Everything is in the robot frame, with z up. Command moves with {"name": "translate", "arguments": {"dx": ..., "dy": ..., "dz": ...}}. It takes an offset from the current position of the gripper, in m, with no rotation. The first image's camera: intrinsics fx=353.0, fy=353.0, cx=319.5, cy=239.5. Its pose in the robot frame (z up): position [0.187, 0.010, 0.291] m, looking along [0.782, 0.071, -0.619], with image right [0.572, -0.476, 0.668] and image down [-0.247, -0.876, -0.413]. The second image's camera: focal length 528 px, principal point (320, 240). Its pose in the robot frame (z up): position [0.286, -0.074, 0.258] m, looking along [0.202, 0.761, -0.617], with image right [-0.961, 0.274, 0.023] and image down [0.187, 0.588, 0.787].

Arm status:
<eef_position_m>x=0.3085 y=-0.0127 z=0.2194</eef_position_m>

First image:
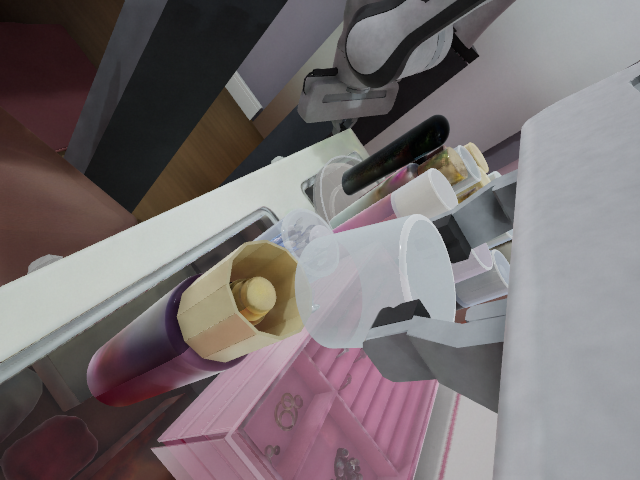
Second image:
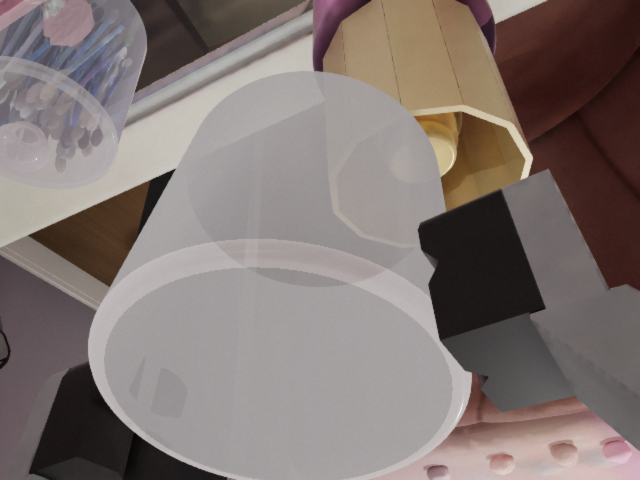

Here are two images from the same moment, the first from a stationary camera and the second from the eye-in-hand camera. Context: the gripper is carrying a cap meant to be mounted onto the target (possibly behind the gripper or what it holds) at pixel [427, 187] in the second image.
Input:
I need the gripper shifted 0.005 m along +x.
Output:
{"name": "translate", "arguments": {"dx": 0.0050, "dy": 0.0000, "dz": 0.0000}}

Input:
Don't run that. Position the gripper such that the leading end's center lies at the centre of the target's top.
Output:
{"name": "translate", "arguments": {"dx": -0.0219, "dy": 0.0138, "dz": -0.0082}}
